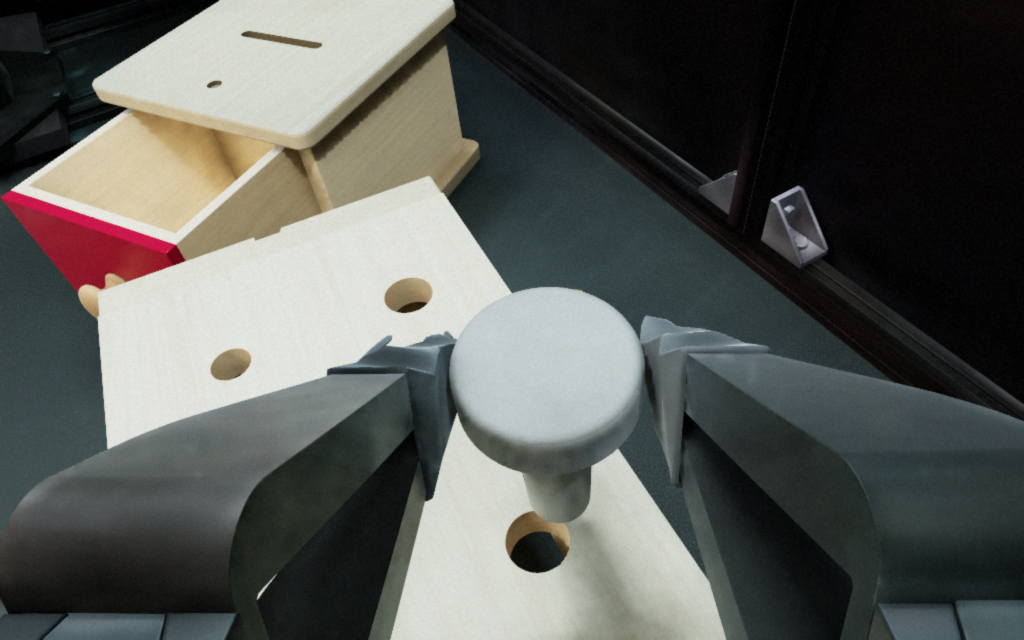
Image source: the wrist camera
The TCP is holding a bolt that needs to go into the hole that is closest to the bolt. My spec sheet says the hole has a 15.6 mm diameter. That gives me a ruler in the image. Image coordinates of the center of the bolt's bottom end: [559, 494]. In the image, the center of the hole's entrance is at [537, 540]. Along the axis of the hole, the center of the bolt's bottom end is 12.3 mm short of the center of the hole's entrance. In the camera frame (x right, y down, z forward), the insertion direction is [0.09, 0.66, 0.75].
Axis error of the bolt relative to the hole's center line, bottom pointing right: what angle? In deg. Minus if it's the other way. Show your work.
Bottom at [559, 494]
50 mm back along its center line: [546, 374]
If it were straight, that would be at [549, 361]
The difference has a component of 4.1 px left
At about 5.65 px/mm, that's 4.1 / 5.65 = 0.7 mm
Its upper end leans asin(0.7 / 50) = 1° that way, so its bottom points right
=> 1

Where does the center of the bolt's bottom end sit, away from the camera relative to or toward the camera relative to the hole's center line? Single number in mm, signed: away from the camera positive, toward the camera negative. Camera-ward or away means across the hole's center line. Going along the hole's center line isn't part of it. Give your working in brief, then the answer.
Bottom at [559, 494], hole at [537, 540]
Gap along the axis ≈ 12.3 mm
Pushed straight in, it lands at [561, 517]
Its miss has a component of 20.7 px away from the camera
Scale that way ≈ 3.91 px/mm
Offset = 20.7 / 3.91 = 5.3 mm
=> 5.3

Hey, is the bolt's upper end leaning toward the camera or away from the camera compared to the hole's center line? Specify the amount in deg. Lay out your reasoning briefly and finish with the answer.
If it were straight, the bolt would be seen about 27° from end-on
It's seen about 24° from end-on
Its upper end leans 27 - 24 = 3° toward the camera, so its bottom points away from the camera
=> 3° toward

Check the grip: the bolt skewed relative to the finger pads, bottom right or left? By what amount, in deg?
2° right

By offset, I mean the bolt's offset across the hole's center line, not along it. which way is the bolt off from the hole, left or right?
right

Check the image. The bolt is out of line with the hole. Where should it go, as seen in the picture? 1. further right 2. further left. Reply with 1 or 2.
2
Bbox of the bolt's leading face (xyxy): [528, 465, 590, 524]
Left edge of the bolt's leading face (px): [528, 497]
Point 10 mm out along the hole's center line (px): [535, 522]
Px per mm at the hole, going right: 4.1
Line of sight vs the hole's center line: 24°
